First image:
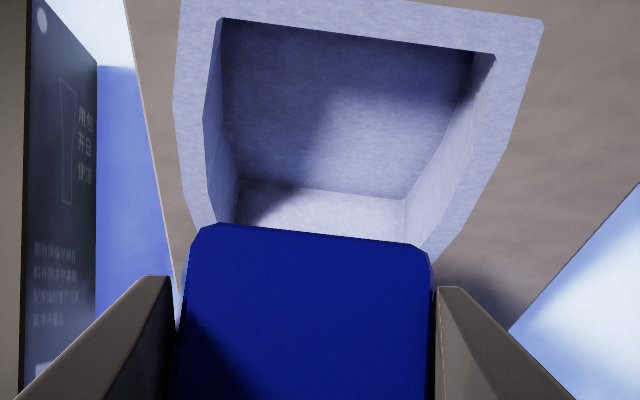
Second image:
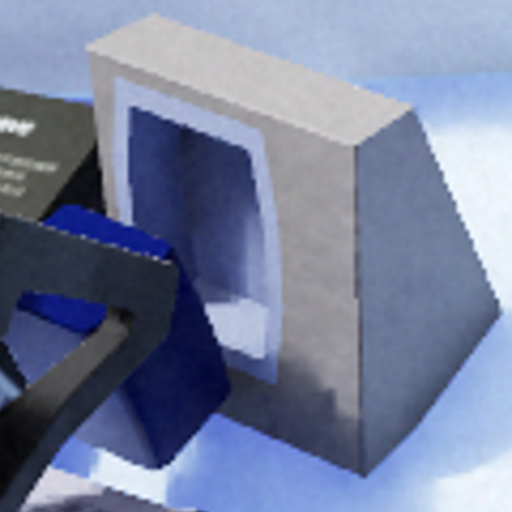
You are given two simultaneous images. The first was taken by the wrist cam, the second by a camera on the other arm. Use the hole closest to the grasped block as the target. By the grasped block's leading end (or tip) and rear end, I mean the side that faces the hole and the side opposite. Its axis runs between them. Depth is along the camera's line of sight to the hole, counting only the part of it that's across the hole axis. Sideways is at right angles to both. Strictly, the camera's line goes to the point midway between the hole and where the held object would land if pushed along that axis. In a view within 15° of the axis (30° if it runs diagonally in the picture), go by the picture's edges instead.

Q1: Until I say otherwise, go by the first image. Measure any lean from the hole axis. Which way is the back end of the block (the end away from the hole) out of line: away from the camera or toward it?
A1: Away from the camera
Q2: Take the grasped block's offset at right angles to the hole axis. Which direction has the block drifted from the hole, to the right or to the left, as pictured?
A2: It has drifted to the left.
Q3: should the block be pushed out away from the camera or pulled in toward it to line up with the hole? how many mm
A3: pulled in toward the camera, 10.8 mm
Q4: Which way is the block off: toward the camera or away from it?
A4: Away from the camera, 10.8 mm.
